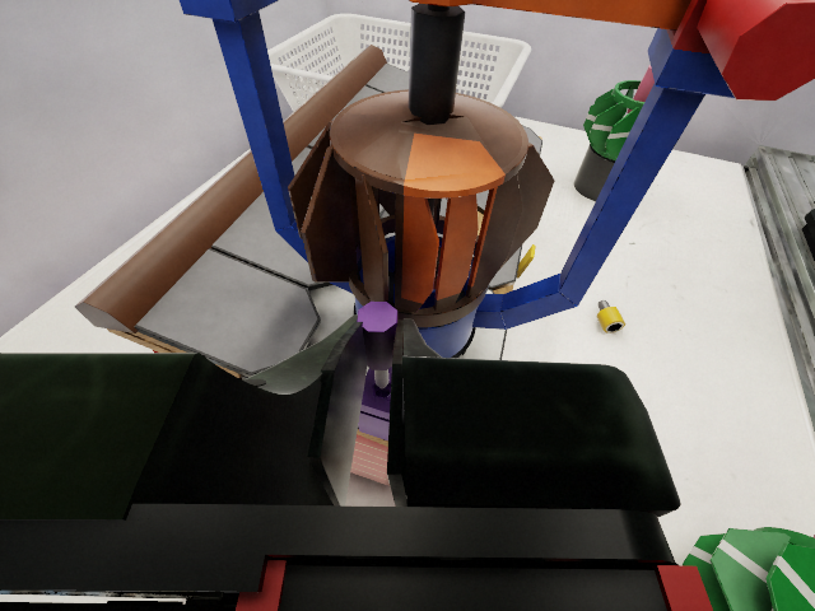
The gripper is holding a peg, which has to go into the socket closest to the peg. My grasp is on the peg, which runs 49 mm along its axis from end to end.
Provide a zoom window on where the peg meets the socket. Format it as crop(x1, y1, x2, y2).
crop(310, 320, 440, 450)
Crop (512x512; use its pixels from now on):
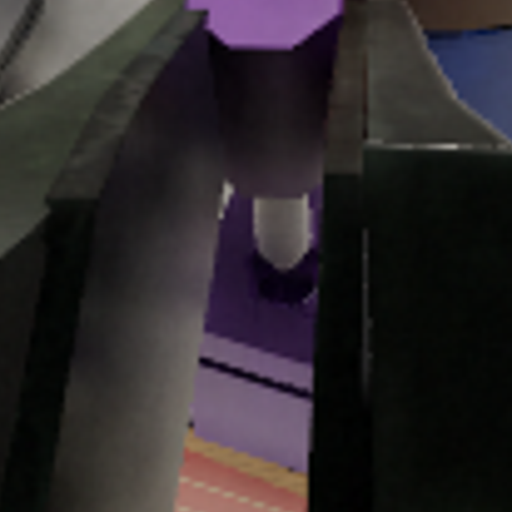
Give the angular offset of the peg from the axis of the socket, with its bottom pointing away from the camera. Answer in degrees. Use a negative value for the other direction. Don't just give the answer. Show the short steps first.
If it were straight, the peg would be seen about 27° from end-on
It's seen about 30° from end-on
Its top leans 30 - 27 = 3° away from the camera, so its bottom points towards the camera
So: -3
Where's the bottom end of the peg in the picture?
[284, 258]
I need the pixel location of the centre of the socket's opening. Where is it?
[286, 271]
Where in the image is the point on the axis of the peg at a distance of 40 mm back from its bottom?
[269, 46]
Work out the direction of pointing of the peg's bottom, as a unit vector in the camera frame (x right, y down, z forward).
[-0.01, 0.66, 0.75]
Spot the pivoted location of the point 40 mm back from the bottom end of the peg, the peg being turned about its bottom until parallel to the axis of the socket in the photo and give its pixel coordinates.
[277, 59]
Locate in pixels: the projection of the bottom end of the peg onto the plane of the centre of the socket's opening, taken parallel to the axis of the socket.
[285, 271]
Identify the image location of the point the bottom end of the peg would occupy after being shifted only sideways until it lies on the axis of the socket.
[286, 258]
